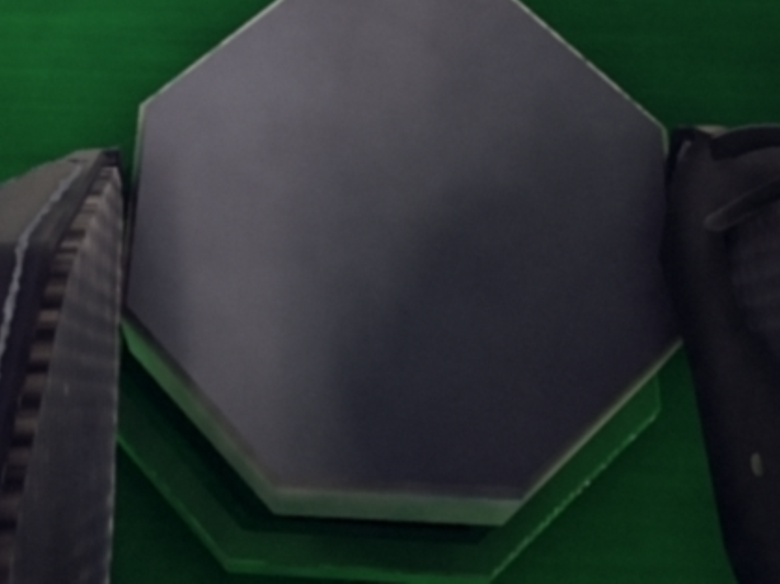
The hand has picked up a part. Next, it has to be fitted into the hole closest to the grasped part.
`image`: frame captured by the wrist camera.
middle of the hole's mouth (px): (365, 278)
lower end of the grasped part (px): (390, 266)
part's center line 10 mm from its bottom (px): (400, 222)
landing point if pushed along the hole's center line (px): (382, 304)
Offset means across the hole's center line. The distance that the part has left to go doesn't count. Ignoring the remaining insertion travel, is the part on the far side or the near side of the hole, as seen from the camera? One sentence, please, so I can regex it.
It is on the near side.
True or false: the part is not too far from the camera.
True
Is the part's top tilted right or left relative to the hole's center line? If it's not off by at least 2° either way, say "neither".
neither
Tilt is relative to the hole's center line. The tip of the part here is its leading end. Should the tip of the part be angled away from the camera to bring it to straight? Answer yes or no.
no
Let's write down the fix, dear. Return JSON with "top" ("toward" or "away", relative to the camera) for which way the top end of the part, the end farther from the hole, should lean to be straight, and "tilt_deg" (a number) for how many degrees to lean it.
{"top": "away", "tilt_deg": 4}
